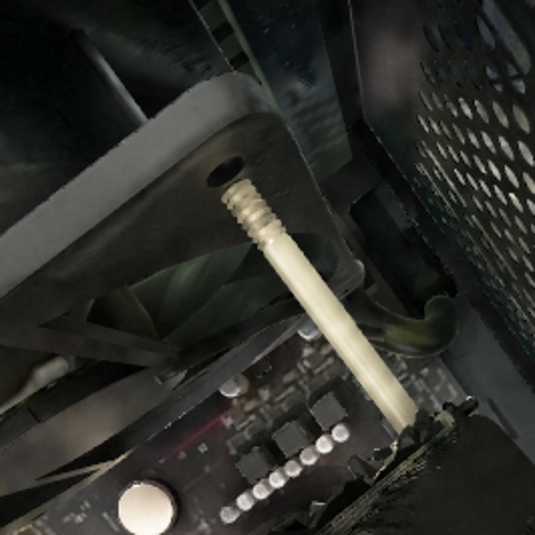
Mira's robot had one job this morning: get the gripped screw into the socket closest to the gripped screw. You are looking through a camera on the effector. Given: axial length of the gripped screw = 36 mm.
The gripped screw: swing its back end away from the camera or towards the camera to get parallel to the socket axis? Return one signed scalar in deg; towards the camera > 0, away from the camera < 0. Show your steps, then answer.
If it were straight, the gripped screw would be seen about 70° from end-on
It's seen about 70° from end-on
Its back end leans 70 - 70 = 0°
Answer: 0
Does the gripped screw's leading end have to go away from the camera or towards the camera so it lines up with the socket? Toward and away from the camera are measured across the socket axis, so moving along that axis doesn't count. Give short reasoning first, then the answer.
Leading end at (233,186), socket at (226,171)
Gap along the axis ≈ 0.4 mm
Pushed straight in, it lands at (230,183)
Its miss has a component of 12.3 px away from the camera
Scale that way ≈ 4.2 px/mm
Offset = 12.3 / 4.2 = 2.9 mm
Answer: Towards
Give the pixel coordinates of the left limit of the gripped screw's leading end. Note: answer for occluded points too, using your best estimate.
(219,197)
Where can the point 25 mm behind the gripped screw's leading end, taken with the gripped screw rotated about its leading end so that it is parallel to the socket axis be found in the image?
(383,393)
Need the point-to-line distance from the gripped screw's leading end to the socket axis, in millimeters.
2.9 mm
